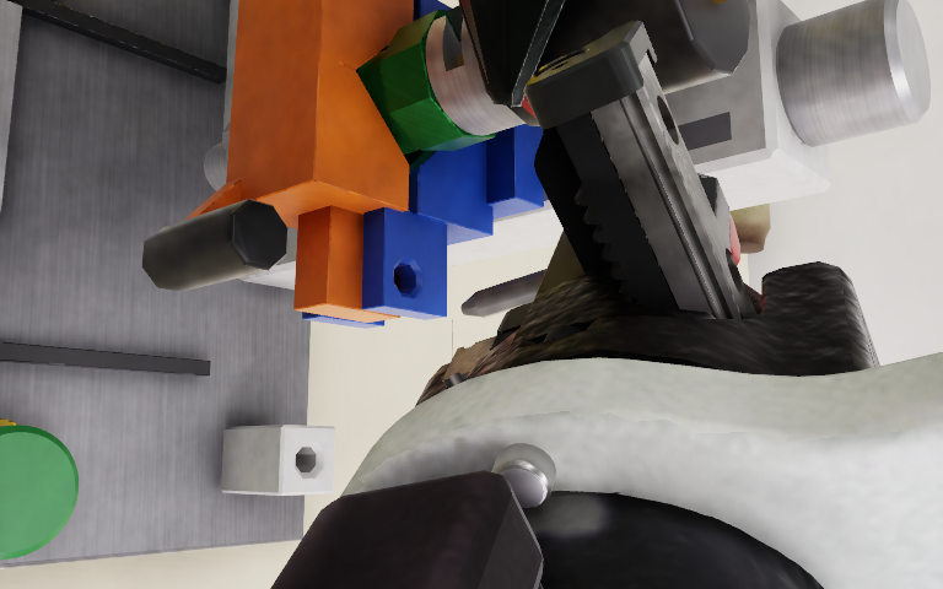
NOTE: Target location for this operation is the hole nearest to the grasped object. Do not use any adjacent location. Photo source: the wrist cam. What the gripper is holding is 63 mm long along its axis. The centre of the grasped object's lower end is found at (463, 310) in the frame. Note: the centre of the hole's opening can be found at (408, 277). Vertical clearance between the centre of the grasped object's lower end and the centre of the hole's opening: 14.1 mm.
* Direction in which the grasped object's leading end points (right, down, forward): [-0.86, 0.28, 0.44]
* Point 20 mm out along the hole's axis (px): (470, 265)
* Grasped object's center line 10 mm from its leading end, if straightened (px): (495, 305)
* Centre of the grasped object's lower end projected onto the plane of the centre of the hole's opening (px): (420, 316)
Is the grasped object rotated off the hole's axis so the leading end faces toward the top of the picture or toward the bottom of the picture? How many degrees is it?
8° down
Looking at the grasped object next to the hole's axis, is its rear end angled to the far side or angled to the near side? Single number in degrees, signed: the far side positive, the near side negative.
15
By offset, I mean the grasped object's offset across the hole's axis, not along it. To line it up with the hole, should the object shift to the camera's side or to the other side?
the camera's side
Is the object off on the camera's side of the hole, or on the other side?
the other side
